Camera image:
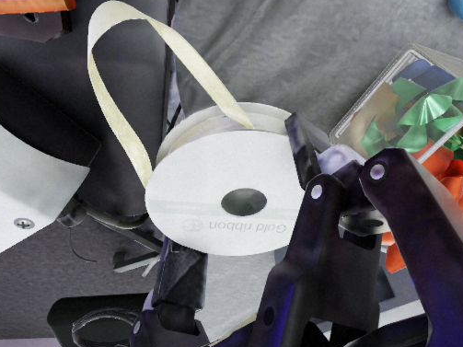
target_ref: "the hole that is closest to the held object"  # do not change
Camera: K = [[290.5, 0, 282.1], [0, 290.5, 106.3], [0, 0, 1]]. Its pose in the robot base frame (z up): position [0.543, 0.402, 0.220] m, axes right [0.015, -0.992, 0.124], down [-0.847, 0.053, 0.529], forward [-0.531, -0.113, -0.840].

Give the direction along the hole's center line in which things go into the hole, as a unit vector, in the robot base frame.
[-0.89, -0.46, 0.00]
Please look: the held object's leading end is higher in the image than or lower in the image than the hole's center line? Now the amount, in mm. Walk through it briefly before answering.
Leading end at (281, 230), hole at (341, 297)
Gap along the axis ≈ 91.3 mm
Pushed straight in, it lands at (338, 294)
Its miss has a component of 3.7 px up in the image
Scale that way ≈ 1.58 px/mm
Offset = 3.7 / 1.58 = 2.3 mm
Answer: Higher, 2.3 mm
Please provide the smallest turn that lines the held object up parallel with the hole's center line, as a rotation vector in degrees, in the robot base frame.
[0, 0, 0]
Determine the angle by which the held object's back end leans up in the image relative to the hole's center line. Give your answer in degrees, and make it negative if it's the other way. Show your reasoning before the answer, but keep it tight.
Leading end at (281, 230)
50 mm back along its center line: (233, 175)
If it were straight, that would be at (232, 175)
The difference has a component of 0.4 px down in the image
At about 1.71 px/mm, that's 0.4 / 1.71 = 0.2 mm
Its back end leans asin(0.2 / 50) = 0° that way
Answer: 0
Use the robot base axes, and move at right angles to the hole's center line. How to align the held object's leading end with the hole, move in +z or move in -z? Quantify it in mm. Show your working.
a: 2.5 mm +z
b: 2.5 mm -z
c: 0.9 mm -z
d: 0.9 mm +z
Move right ≈ 1.5 mm, along [0.46, -0.88, 0.14]
Move down in the image ≈ 2.3 mm, along [-0.06, 0.12, 0.99]
z: 1.5 × 0.14 + 2.3 × 0.99 = 2.5 mm
Answer: a
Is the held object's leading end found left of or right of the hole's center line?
Left
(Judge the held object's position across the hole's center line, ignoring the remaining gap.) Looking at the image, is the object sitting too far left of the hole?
Yes
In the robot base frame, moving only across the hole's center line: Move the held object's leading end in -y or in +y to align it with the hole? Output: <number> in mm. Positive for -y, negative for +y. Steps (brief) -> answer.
Move right ≈ 1.5 mm, along [0.46, -0.88, 0.14]
Move down in the image ≈ 2.3 mm, along [-0.06, 0.12, 0.99]
y: 1.5 × -0.88 + 2.3 × 0.12 = -1.0 mm
Answer: 1.0
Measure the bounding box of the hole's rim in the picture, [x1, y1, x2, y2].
[294, 265, 395, 331]
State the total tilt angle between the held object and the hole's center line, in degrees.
0 deg
